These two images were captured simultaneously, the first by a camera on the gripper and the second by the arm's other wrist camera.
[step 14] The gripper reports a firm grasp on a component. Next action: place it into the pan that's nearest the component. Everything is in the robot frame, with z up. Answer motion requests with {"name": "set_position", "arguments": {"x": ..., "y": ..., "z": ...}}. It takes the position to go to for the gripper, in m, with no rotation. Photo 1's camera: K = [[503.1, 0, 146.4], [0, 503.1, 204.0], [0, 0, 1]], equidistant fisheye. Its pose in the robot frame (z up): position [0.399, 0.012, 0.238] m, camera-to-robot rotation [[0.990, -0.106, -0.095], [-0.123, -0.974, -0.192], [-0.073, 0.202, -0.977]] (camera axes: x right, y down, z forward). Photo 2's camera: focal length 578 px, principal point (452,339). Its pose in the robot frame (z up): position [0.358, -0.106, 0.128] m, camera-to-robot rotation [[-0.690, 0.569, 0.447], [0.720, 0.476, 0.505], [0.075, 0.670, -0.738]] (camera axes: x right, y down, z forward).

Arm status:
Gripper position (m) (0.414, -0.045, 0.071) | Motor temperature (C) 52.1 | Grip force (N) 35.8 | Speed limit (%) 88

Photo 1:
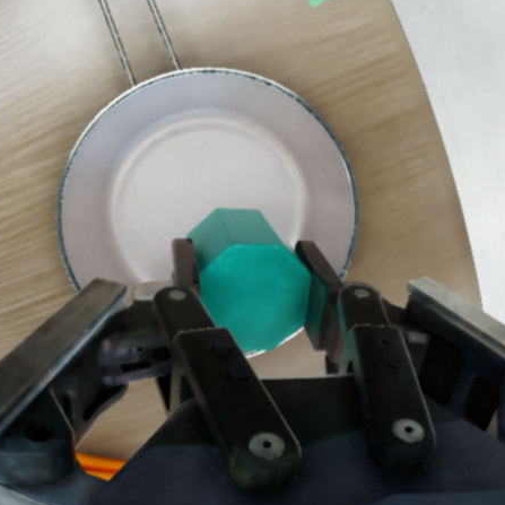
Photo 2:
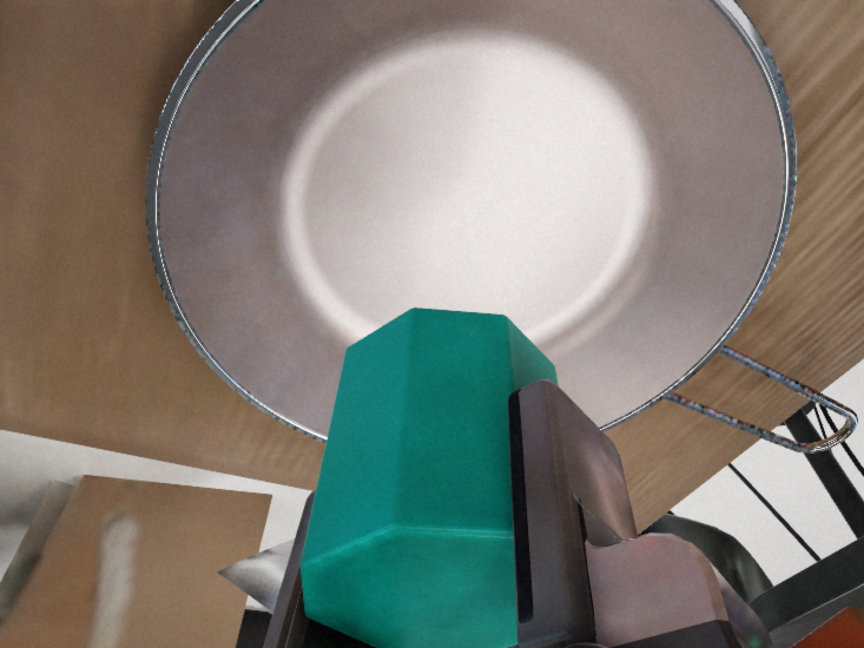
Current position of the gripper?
(0.414, -0.045, 0.071)
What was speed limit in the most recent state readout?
88%
